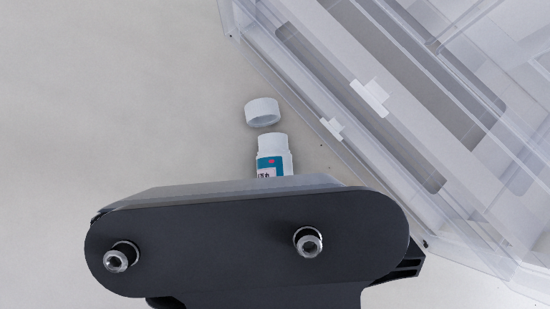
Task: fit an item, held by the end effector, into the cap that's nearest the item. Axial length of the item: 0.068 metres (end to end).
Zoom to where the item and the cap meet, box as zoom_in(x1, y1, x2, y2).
zoom_in(220, 90, 320, 190)
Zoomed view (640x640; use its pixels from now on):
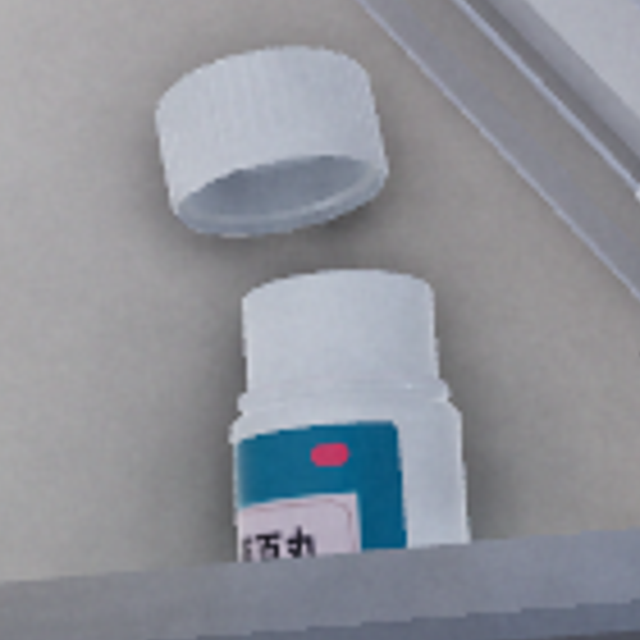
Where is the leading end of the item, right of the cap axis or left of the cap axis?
right
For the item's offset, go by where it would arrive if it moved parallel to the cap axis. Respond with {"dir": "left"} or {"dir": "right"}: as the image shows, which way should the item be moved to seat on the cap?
{"dir": "left"}
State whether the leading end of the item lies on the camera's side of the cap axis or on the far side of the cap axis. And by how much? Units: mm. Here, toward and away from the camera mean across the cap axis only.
Hard to tell from this view: probably between 5.0 mm to the camera's side and 5.0 mm to the far side. I'd look again from closer, or from another side.
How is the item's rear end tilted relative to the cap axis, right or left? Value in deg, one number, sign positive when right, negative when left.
-7
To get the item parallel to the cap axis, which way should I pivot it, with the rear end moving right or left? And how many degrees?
7 degrees right
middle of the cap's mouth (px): (281, 197)
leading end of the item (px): (337, 298)
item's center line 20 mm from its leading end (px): (345, 418)
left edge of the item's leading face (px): (243, 304)
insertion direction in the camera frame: [-0.20, -0.97, 0.16]
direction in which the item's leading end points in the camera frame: [-0.07, -0.98, 0.17]
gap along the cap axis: 18.0 mm
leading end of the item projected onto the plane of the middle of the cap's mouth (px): (316, 194)
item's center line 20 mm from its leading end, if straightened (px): (361, 416)
